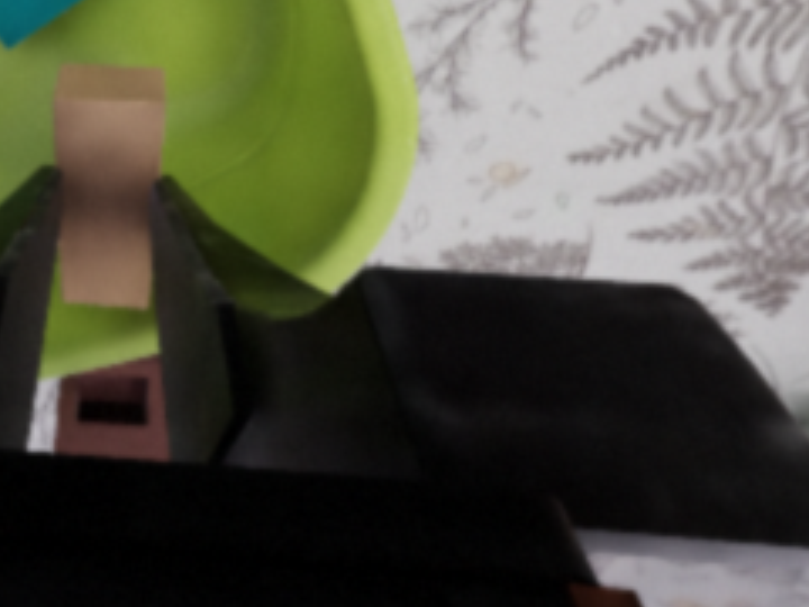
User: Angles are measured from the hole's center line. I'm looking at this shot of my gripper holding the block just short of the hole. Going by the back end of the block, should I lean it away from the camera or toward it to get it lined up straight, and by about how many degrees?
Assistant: Toward the camera, 8°
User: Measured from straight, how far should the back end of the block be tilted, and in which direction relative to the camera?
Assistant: 8°, toward the camera
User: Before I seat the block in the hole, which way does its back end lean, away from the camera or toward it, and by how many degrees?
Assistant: Away from the camera, by 8 degrees.
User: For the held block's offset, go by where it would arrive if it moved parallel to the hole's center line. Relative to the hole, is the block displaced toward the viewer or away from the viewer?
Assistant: Away from the viewer
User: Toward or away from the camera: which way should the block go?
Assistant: Toward the camera
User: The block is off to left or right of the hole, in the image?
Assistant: Left
